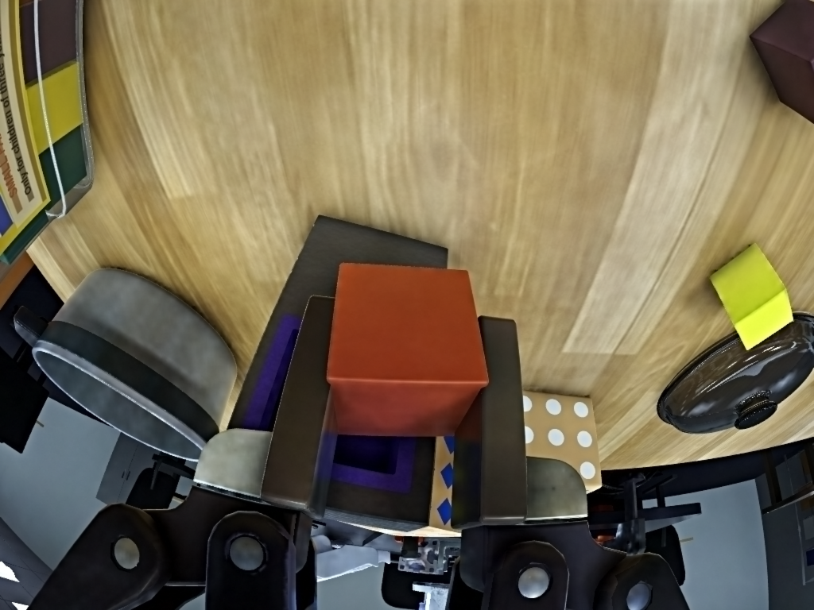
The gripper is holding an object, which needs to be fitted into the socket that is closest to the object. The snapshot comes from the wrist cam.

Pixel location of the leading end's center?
[394, 384]

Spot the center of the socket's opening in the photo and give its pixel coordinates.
[338, 397]

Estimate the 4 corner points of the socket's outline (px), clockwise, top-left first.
[293, 328], [410, 357], [395, 475], [254, 441]

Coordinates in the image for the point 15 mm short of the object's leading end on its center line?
[401, 348]

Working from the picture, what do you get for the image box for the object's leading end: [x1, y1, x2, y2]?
[335, 336, 454, 436]

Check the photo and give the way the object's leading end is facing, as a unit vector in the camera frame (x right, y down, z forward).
[-0.11, 0.64, 0.76]

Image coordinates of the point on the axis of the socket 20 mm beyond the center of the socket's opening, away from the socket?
[348, 351]

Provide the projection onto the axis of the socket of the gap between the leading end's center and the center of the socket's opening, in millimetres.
2

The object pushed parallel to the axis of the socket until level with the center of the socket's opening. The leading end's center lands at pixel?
[392, 389]

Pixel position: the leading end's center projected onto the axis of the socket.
[339, 392]

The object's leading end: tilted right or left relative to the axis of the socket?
right

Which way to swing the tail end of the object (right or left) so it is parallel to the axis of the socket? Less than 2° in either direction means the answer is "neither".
right

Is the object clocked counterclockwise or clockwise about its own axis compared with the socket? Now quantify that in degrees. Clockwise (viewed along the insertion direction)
8° counterclockwise

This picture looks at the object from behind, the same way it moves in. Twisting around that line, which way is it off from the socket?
Counterclockwise.

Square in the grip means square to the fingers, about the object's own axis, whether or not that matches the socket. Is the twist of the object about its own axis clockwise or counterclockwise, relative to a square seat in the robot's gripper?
counterclockwise

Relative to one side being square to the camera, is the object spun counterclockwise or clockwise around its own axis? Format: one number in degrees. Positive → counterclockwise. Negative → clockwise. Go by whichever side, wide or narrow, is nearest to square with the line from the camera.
10

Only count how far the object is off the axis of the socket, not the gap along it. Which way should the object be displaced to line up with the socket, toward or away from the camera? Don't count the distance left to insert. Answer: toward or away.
toward

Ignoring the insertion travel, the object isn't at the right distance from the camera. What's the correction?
Bring it closer to the camera.
